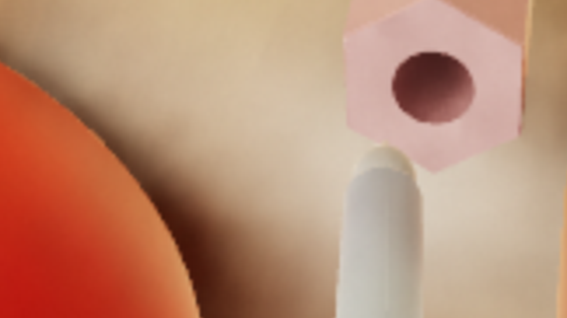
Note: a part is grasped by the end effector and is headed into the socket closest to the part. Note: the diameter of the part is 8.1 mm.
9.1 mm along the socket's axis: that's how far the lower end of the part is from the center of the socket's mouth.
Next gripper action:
Swing the part's back end 4 degrees left and 7 degrees away from the camera, pivoting on its leading end. Shift the part 4.2 mm right and 2.4 mm toward the camera. Then slide it straight in.
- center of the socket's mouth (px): (433, 88)
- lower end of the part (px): (385, 143)
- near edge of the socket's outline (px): (440, 52)
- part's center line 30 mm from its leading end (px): (381, 279)
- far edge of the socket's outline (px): (427, 123)
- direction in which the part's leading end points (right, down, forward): [-0.06, -0.57, 0.82]
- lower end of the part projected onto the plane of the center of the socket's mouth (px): (393, 99)
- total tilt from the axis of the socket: 8 degrees
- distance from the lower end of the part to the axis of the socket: 4.8 mm
